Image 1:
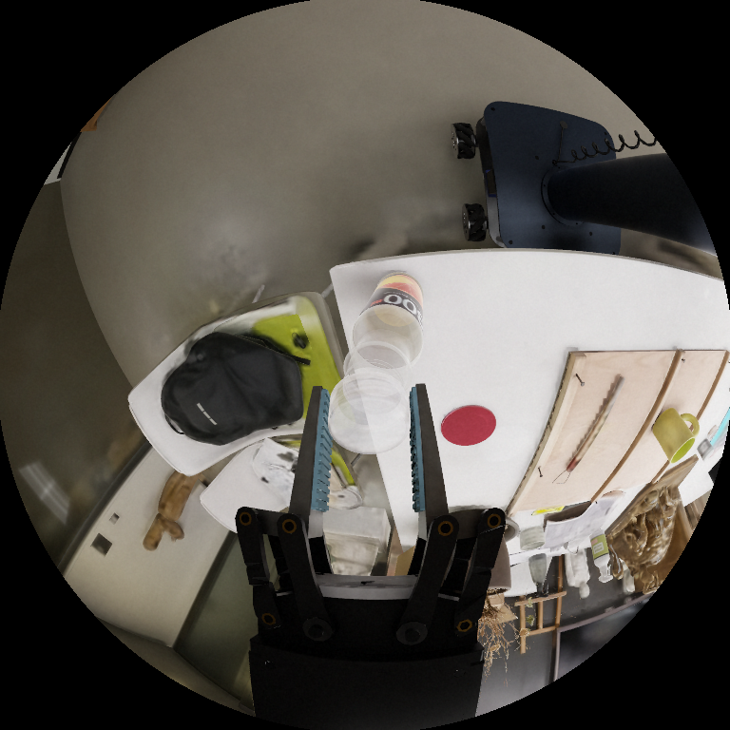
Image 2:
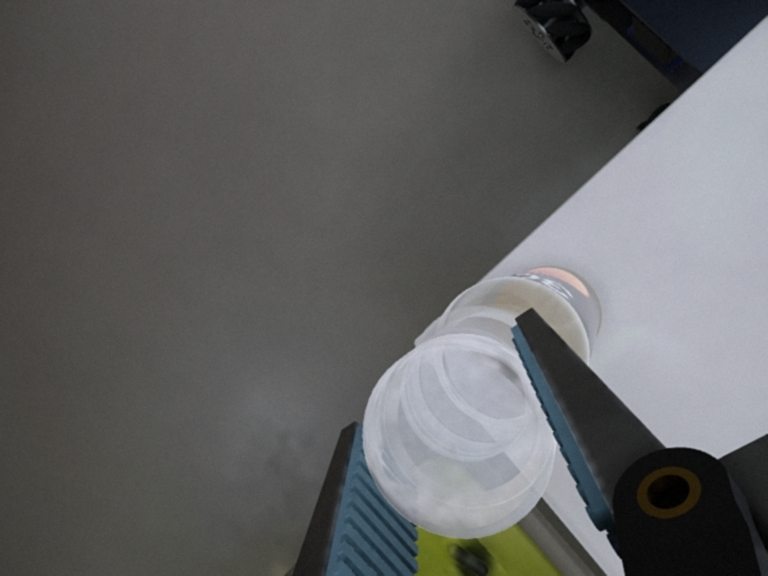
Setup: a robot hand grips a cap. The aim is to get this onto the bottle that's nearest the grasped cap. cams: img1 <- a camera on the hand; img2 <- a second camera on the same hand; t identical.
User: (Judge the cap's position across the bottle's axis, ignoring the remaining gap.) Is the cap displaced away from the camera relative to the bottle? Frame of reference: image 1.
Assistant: Yes
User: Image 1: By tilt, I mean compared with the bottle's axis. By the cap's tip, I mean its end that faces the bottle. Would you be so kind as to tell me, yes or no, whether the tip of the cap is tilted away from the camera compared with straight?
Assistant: Yes
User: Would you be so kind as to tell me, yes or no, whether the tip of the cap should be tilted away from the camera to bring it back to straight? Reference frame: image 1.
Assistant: No
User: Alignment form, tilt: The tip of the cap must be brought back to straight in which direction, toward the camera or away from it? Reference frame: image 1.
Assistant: The tip must be brought back 4° toward the camera.
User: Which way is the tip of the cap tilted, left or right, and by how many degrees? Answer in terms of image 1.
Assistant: Left, 10 degrees
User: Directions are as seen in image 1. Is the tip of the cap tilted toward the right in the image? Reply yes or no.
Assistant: no
